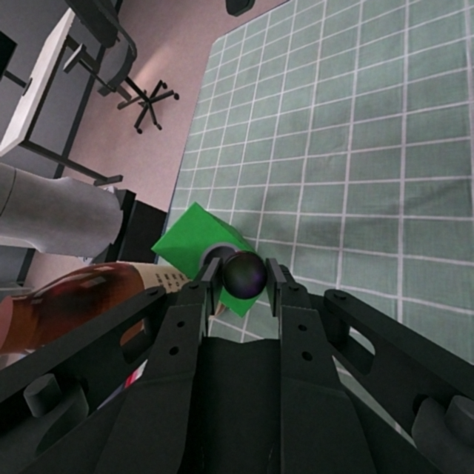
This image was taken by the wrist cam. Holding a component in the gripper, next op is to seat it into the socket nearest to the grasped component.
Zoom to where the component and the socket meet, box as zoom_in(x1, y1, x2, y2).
zoom_in(180, 210, 290, 320)
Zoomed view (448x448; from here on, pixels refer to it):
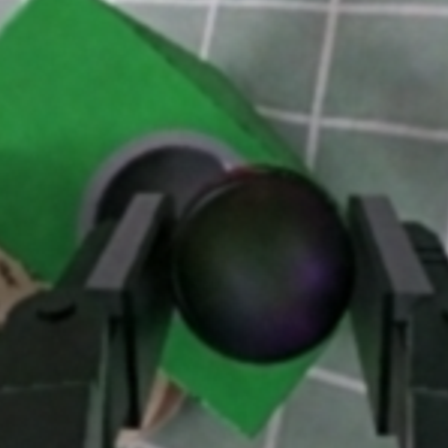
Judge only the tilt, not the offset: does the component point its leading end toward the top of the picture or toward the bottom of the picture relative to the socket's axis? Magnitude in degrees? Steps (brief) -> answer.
Leading end at (260, 254)
20 mm back along its center line: (261, 267)
If it were straight, that would be at (294, 289)
The difference has a component of 23.1 px toward the top of the picture
At about 6.19 px/mm, that's 23.1 / 6.19 = 3.7 mm
Its back end leans asin(3.7 / 20) = 11° that way, so its leading end points toward the bottom of the picture
Answer: 11° down
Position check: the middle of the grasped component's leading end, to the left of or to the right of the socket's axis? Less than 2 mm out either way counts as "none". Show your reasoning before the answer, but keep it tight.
Leading end at (260, 254), socket at (174, 224)
Gap along the axis ≈ 26.6 mm
Pushed straight in, it lands at (229, 220)
Its miss has a component of 55.2 px to the right
Scale that way ≈ 4.35 px/mm
Offset = 55.2 / 4.35 = 12.7 mm
Answer: Right
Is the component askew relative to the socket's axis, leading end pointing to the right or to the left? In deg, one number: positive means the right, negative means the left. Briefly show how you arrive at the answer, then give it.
Leading end at (260, 254)
20 mm back along its center line: (261, 267)
If it were straight, that would be at (294, 289)
The difference has a component of 31.3 px to the left
At about 6.04 px/mm, that's 31.3 / 6.04 = 5.2 mm
Its back end leans asin(5.2 / 20) = 15° that way, so its leading end points to the right
Answer: 15
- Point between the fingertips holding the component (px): (261, 257)
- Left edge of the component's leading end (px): (172, 257)
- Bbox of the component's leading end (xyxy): [172, 164, 349, 346]
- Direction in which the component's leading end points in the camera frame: [0.04, 0.11, 0.99]
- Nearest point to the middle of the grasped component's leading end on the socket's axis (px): (194, 259)
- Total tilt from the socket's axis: 19°
